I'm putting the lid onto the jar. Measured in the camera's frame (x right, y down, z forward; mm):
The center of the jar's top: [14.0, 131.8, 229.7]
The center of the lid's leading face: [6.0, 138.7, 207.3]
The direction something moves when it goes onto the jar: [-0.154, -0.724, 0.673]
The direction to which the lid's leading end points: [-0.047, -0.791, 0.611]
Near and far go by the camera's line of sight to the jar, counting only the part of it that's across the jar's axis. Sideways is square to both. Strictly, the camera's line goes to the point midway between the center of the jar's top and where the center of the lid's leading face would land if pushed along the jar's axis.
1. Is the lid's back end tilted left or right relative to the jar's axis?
Left
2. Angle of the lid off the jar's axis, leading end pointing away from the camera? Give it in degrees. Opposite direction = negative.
-5
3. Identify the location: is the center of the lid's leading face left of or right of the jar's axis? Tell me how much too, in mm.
Left, 10.3 mm
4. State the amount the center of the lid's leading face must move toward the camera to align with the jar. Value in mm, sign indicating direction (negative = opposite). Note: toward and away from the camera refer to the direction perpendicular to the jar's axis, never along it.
-12.4
